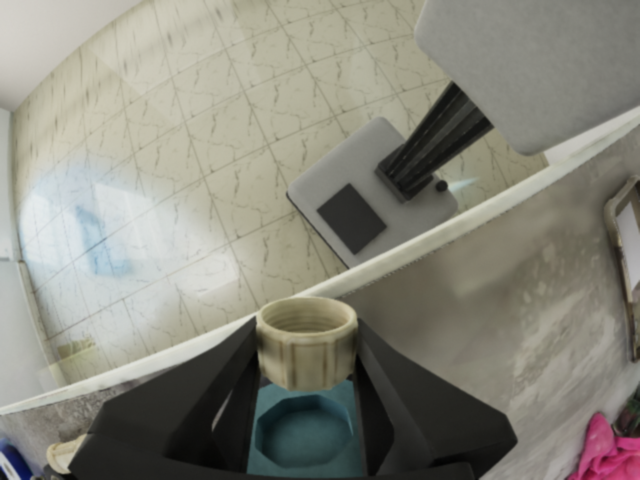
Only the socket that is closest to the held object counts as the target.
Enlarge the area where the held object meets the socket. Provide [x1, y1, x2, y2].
[170, 200, 450, 480]
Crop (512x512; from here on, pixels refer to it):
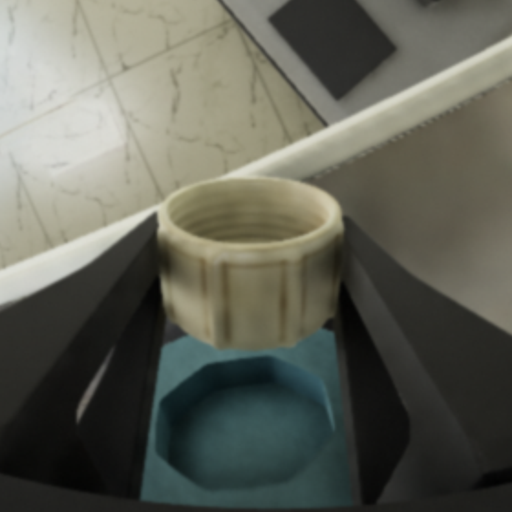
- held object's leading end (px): (251, 306)
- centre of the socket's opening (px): (241, 417)
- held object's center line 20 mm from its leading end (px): (249, 227)
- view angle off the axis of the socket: 40°
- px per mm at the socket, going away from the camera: 3.1
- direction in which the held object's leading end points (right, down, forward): [0.00, 0.99, 0.15]
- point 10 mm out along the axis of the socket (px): (234, 390)
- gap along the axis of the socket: 23.8 mm
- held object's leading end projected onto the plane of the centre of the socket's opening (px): (266, 375)
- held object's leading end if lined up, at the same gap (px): (221, 348)
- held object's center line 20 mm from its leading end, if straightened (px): (235, 233)
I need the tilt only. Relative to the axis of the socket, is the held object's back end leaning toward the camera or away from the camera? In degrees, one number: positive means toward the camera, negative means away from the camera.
-4
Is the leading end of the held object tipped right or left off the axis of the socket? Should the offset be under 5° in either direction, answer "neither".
left
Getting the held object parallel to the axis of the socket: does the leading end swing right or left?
right
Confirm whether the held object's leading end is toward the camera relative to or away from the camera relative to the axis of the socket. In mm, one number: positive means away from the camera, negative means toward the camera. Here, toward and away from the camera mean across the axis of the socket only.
12.0
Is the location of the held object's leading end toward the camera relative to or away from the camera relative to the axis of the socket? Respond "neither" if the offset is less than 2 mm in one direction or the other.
away
